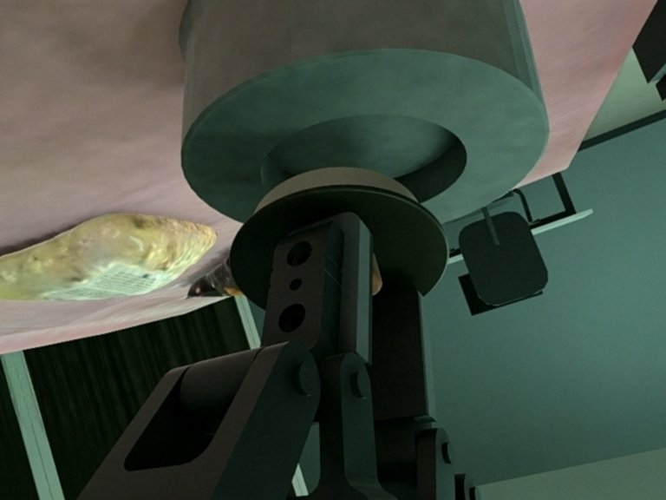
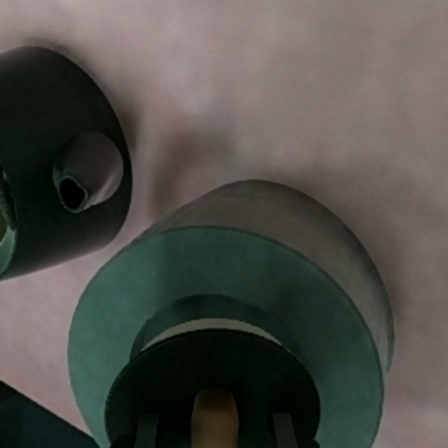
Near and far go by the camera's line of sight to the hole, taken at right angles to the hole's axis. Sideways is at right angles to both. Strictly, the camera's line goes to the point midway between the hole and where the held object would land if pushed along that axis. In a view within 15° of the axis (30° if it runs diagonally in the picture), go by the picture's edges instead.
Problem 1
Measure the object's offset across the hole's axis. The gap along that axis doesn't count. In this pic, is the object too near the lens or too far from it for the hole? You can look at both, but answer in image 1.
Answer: Too far
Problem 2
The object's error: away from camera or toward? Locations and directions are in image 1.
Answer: Away from the camera.
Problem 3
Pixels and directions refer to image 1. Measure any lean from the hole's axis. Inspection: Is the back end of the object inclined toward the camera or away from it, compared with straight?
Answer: The back end is inclined 19.2° toward the camera.
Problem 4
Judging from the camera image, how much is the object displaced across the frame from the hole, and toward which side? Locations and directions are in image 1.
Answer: 8.9 mm toward the left
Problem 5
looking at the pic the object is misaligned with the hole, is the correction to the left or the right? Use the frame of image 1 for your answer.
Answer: to the right
